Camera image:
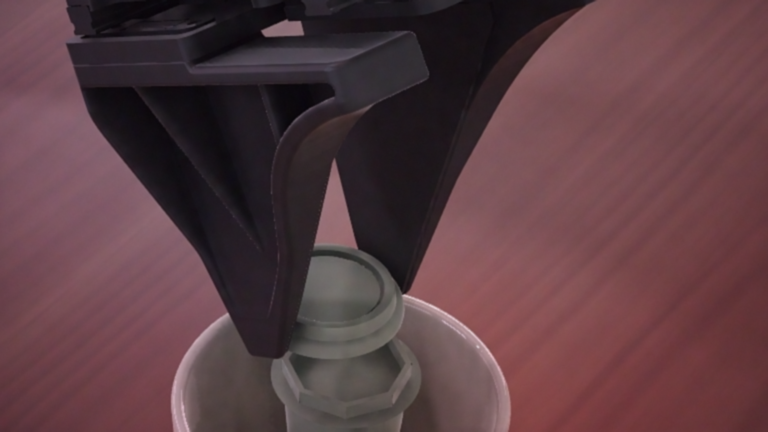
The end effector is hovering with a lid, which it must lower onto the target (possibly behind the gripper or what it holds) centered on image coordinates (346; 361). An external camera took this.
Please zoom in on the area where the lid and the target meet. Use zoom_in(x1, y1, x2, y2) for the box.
zoom_in(210, 122, 520, 432)
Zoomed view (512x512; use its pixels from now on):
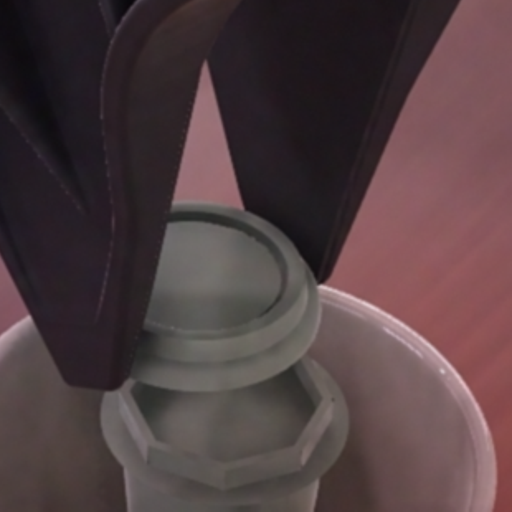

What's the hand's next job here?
Swing the lid's tail end 3° nearer to the camera, pivoting on its leading end. Shift the lid 5.2 mm to the right and 1.9 mm nearer to the camera. Then slide it straight on.

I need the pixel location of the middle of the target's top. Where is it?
[225, 394]

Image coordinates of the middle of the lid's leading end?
[192, 308]

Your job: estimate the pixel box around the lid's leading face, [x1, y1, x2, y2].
[64, 226, 319, 392]

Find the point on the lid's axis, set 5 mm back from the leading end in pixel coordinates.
[194, 280]

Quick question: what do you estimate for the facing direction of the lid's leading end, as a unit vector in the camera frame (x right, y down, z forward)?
[-0.07, 0.78, 0.62]

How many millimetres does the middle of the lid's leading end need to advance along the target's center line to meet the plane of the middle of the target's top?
14.8 mm

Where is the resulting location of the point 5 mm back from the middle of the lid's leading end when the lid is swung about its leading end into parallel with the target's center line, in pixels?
[193, 281]

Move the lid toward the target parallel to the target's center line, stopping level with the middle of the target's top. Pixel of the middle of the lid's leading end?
[189, 384]

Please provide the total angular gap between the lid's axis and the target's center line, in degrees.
3°
